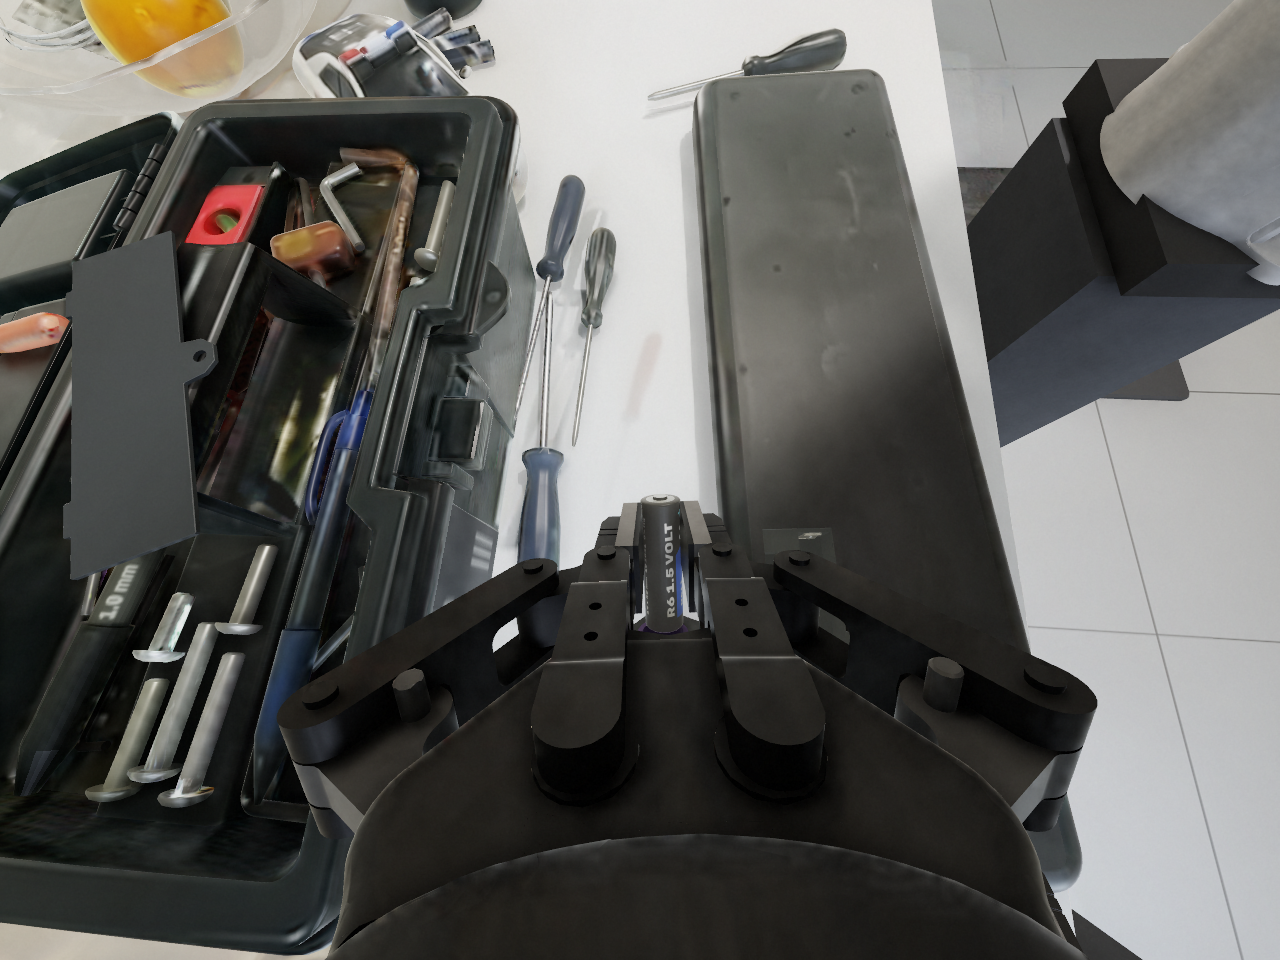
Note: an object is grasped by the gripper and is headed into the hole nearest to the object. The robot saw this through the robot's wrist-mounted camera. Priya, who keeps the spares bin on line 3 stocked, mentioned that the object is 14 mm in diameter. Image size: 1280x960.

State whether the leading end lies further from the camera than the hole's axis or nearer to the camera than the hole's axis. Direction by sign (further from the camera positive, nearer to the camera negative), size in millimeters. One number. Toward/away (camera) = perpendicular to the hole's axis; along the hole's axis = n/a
4
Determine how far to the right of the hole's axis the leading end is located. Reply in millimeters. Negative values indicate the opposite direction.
1
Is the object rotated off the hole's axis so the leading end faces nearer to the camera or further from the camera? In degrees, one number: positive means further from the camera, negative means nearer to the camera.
0
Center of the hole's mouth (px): (662, 631)
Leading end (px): (664, 623)
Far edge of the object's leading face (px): (664, 613)
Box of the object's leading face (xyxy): [645, 613, 683, 633]
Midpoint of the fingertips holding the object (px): (661, 534)
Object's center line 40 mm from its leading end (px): (661, 521)
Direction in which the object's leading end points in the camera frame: [0.04, 0.97, 0.23]
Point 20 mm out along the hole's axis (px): (661, 581)
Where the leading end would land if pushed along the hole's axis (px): (664, 625)
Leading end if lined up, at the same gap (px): (662, 629)
